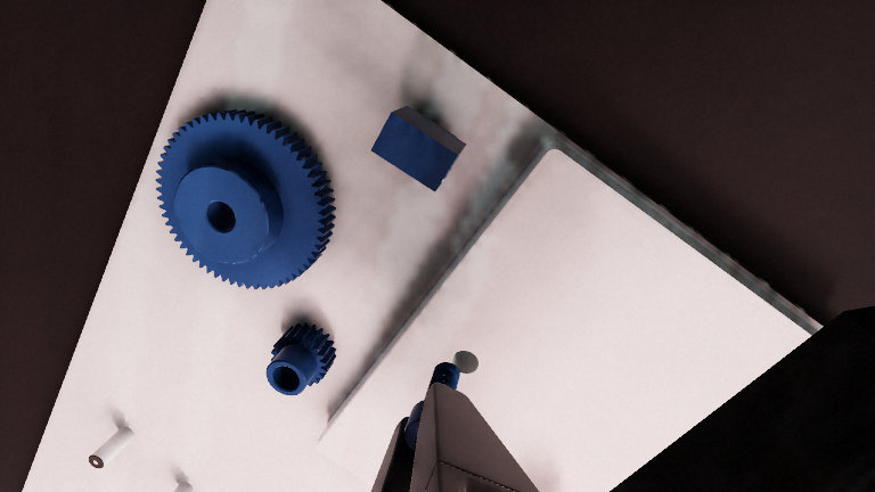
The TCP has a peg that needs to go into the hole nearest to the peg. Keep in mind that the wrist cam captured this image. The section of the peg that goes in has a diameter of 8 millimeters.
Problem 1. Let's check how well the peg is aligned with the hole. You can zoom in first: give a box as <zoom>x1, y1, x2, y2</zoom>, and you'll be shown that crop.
<zoom>380, 280, 510, 410</zoom>
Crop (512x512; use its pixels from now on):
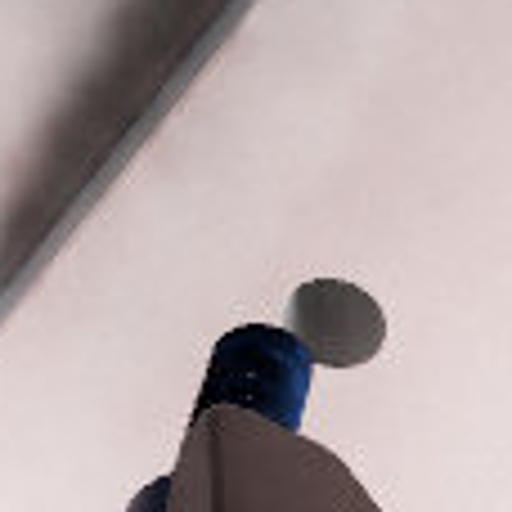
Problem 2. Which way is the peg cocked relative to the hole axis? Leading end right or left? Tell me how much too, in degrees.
0°
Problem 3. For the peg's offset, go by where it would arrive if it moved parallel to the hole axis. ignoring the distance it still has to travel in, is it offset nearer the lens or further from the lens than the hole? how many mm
nearer the lens, 6.6 mm
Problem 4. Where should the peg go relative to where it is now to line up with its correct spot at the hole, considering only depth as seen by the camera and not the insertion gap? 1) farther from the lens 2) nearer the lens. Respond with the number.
1
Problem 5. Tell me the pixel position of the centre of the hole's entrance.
(333, 324)
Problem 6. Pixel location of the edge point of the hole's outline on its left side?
(283, 309)
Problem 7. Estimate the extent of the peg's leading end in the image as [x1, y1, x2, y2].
[212, 319, 313, 407]
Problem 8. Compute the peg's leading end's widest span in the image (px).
105 px
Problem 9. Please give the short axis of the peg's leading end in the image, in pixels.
84 px
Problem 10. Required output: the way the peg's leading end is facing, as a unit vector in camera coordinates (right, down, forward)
[0.19, -0.37, 0.91]
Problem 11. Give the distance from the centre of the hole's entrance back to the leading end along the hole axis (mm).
16.7 mm
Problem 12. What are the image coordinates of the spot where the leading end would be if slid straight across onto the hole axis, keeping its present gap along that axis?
(302, 447)
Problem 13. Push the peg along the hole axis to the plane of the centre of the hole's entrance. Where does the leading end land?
(297, 246)
